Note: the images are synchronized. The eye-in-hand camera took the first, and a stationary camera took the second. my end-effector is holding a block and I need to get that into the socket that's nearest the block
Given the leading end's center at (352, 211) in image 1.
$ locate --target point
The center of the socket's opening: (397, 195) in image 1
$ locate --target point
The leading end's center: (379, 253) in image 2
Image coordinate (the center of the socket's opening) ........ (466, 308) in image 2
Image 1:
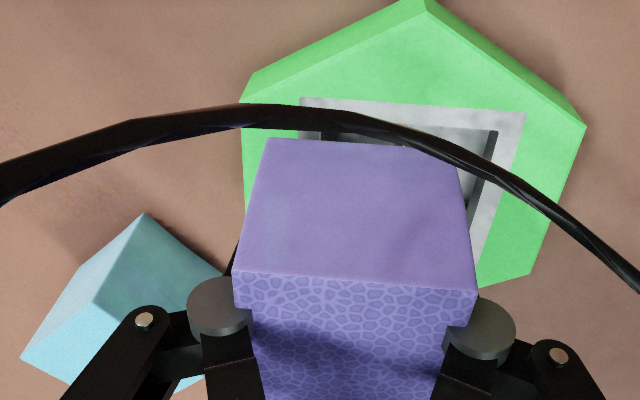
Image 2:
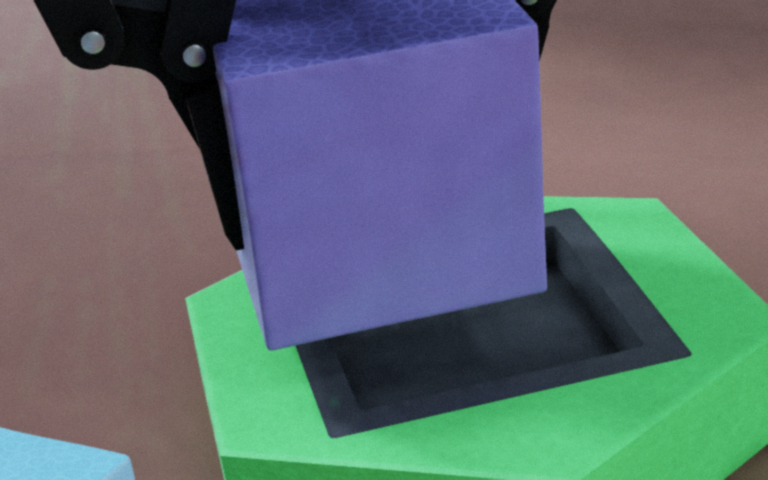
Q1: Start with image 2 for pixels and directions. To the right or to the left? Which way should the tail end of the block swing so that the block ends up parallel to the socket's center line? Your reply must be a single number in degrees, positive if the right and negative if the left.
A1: -1
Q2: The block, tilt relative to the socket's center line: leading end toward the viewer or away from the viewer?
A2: away
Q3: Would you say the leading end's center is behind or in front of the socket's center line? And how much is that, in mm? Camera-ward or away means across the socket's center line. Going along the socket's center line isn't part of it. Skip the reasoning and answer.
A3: in front, 0.3 mm
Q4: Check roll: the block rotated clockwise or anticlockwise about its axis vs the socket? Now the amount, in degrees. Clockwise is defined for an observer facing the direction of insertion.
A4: 0°
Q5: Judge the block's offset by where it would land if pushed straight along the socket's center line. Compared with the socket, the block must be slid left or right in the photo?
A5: Right
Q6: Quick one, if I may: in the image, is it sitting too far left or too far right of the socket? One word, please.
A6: left
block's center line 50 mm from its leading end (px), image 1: (346, 323)
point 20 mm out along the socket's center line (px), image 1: (399, 227)
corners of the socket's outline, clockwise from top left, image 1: (319, 117), (499, 130), (463, 262), (314, 249)
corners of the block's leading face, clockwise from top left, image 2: (226, 218), (472, 169), (554, 292), (266, 353)
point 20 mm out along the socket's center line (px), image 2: (458, 230)
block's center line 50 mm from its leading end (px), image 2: (355, 44)
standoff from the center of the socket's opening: 16.9 mm
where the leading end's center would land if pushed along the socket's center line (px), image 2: (388, 318)
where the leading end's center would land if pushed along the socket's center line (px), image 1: (353, 185)
